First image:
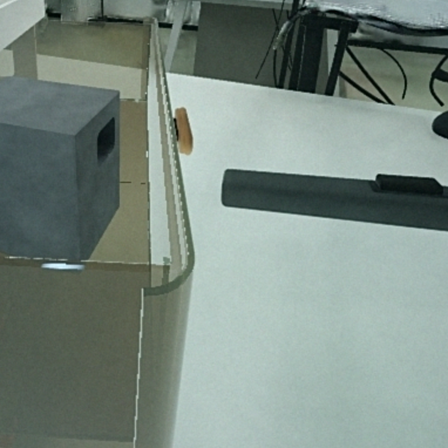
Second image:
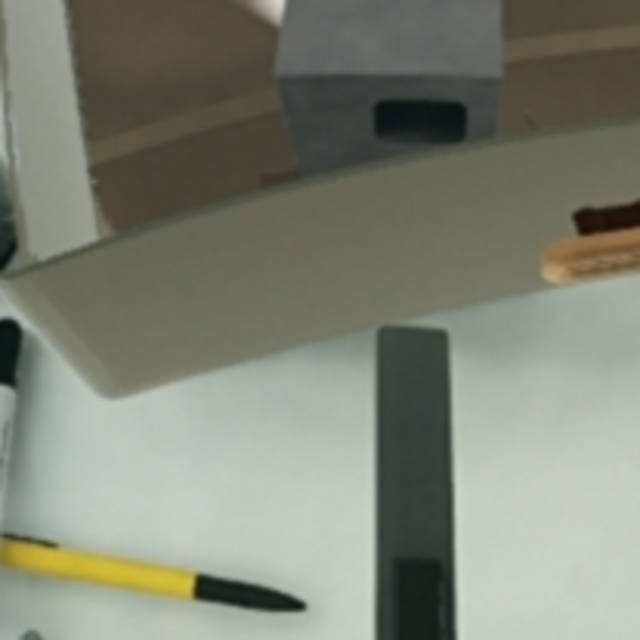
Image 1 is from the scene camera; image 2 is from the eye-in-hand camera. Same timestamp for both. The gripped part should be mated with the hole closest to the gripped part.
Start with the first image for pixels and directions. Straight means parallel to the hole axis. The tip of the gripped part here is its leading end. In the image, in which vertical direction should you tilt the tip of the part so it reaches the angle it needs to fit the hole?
Up
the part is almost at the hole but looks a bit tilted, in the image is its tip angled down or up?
its tip is angled down.
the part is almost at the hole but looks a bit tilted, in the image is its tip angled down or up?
its tip is angled down.
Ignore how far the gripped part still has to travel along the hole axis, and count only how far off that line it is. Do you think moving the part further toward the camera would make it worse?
No
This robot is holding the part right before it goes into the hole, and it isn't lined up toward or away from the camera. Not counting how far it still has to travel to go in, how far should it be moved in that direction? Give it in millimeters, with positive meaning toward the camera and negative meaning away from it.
+4.7 mm
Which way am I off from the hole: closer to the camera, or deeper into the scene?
Deeper into the scene.
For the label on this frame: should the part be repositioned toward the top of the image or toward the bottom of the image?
Top
